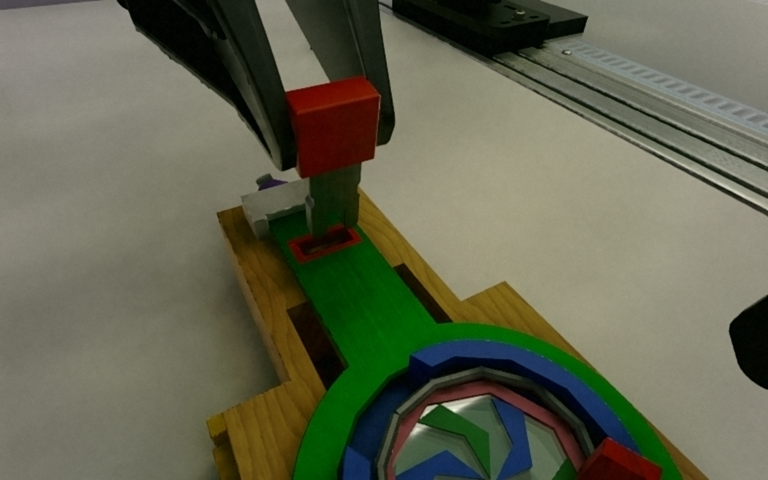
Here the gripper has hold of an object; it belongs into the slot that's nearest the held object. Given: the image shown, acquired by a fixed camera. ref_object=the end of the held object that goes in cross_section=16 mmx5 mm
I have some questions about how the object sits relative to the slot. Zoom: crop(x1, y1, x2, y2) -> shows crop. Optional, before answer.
crop(180, 0, 450, 270)
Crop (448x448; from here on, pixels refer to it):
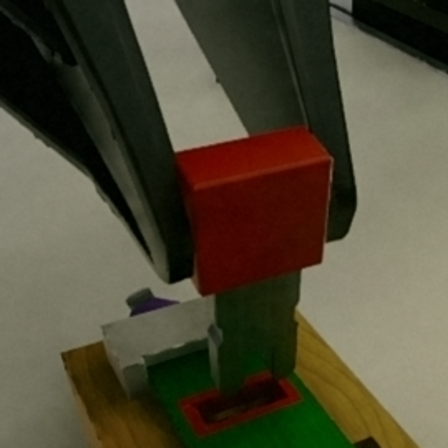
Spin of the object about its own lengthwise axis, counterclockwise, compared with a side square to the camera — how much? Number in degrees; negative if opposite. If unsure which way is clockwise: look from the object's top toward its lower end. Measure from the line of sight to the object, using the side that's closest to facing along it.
23
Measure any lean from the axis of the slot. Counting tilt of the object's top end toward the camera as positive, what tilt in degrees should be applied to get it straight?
-10°
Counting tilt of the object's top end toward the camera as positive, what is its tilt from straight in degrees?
10°
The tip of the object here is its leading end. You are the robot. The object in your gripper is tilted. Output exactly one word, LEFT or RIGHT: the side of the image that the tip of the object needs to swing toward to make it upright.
RIGHT
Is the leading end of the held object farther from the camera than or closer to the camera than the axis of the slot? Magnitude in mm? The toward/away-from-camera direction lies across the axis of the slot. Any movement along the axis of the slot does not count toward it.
closer, 1 mm
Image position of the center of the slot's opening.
(240, 400)
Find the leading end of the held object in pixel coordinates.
(254, 384)
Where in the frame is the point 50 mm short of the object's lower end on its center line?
(252, 166)
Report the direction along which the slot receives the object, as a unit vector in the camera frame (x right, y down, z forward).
[-0.02, 0.74, 0.67]
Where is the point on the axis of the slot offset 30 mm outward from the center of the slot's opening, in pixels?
(228, 275)
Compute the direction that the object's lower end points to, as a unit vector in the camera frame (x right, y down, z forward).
[-0.09, 0.62, 0.78]
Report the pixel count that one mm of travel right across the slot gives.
4.9
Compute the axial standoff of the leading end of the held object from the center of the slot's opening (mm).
5 mm
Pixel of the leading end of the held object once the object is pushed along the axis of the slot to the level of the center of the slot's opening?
(255, 401)
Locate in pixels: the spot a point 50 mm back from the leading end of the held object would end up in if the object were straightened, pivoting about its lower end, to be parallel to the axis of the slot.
(234, 138)
